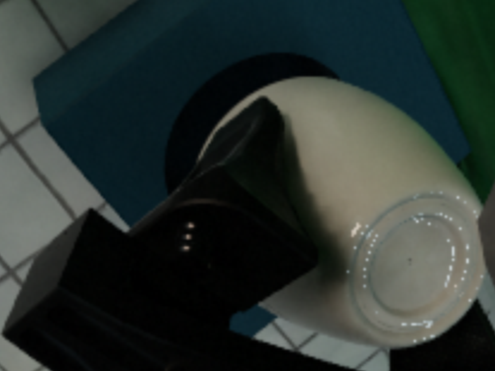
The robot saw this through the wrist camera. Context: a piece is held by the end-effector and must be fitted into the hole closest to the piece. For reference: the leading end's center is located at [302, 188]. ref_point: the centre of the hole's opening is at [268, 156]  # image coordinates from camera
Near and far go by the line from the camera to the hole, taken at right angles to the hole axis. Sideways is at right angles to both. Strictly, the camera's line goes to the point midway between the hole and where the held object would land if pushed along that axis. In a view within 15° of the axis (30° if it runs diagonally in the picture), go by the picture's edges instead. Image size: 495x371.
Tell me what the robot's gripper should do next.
Swing the piece's tail end 4° down in the image and 11° farther from the camera, pivoting on its leading end. Move the piece 3.2 mm closer to the camera. Then slide it straight in.
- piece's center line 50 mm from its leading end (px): [370, 235]
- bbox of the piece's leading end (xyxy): [189, 75, 401, 293]
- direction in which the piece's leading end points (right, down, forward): [-0.44, -0.09, 0.89]
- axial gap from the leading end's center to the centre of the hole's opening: 24.0 mm
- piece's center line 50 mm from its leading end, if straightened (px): [383, 262]
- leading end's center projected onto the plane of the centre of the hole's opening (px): [273, 161]
